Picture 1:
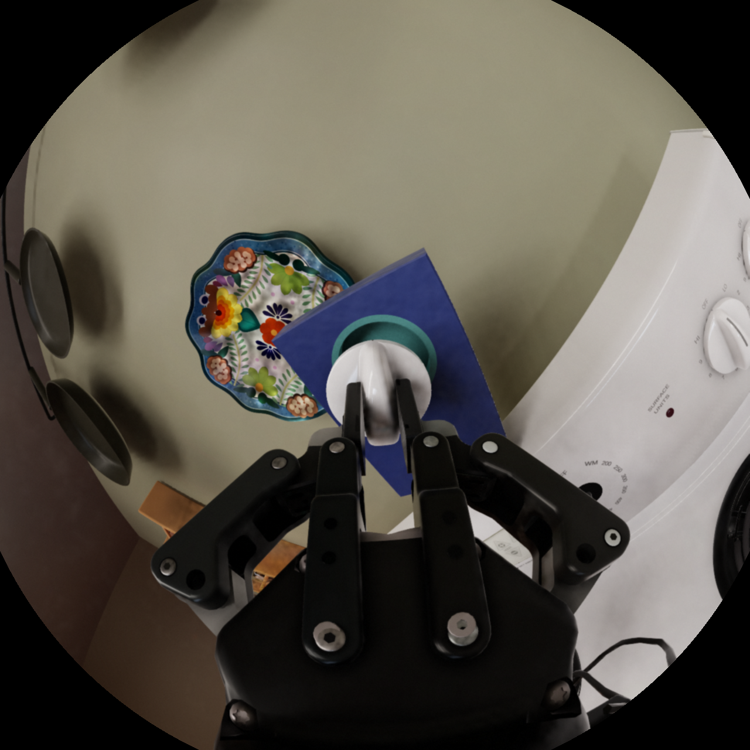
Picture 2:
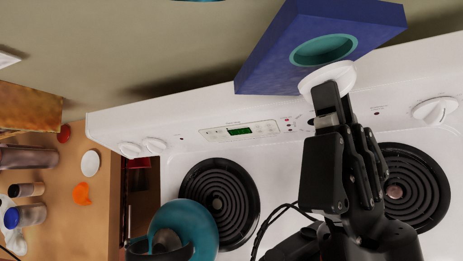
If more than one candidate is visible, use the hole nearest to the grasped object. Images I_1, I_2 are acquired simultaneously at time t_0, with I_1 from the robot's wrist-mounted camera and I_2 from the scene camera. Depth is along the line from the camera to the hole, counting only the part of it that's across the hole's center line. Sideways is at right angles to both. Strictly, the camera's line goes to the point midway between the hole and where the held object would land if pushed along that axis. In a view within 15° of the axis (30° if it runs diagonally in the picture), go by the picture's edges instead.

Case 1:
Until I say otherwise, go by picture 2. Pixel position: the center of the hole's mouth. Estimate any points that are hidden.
(321, 52)

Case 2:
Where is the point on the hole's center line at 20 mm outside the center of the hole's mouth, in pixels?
(324, 72)

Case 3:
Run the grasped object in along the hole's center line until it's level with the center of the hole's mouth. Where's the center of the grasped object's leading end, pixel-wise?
(321, 52)

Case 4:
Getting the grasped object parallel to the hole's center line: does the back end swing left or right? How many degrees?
13° left

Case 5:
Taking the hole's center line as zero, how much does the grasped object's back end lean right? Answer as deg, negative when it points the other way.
13

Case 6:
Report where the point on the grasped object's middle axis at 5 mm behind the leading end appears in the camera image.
(326, 81)

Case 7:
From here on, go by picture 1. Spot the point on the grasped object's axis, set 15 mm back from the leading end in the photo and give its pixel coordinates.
(379, 403)

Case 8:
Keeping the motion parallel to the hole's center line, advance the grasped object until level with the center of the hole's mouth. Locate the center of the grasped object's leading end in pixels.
(382, 365)

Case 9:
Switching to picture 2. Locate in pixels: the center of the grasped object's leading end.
(324, 76)

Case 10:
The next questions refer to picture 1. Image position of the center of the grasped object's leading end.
(378, 389)

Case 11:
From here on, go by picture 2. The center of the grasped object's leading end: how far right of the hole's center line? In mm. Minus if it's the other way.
-0.4

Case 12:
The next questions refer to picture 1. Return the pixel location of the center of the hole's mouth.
(383, 364)

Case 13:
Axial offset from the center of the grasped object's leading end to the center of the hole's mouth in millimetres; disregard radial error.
23.6 mm
